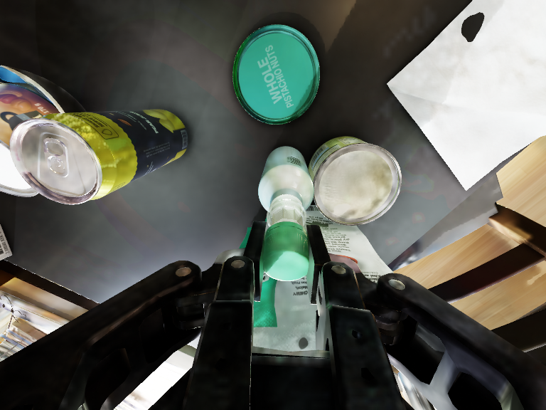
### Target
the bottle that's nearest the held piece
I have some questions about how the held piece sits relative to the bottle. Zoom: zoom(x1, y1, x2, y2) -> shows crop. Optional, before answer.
zoom(230, 200, 330, 300)
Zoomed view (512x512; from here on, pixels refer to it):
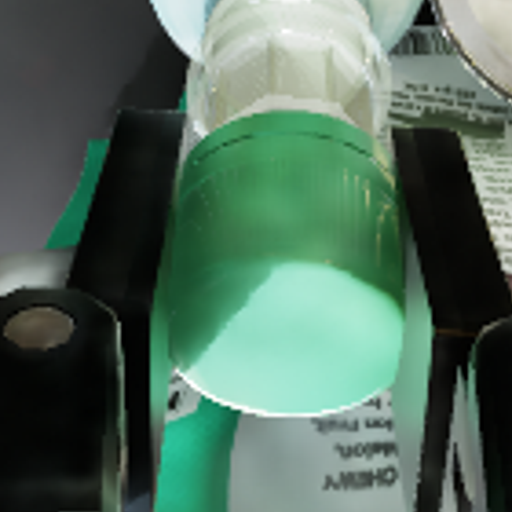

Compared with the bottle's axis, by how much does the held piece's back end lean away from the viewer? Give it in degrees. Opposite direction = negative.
12

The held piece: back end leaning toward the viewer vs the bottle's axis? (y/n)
No

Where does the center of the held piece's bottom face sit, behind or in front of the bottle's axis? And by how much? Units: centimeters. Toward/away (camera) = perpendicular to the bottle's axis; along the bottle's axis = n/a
In front, 0.2 cm

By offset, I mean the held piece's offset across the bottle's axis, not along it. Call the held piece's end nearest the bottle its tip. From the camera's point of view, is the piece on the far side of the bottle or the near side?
The near side

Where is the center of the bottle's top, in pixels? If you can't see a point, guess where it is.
[290, 170]

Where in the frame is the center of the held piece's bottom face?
[290, 195]

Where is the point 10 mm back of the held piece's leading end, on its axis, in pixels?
[288, 265]

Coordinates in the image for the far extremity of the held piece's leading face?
[292, 272]

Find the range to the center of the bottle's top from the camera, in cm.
13.4 cm

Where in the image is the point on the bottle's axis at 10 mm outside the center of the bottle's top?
[291, 219]

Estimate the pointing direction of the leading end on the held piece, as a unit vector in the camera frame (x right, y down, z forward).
[0.07, -0.60, 0.80]

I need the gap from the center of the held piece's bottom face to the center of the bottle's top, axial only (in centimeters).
0.8 cm

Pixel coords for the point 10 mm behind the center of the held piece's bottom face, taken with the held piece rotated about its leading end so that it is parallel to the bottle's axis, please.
[291, 249]

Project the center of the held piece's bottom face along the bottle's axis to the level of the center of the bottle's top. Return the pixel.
[289, 158]
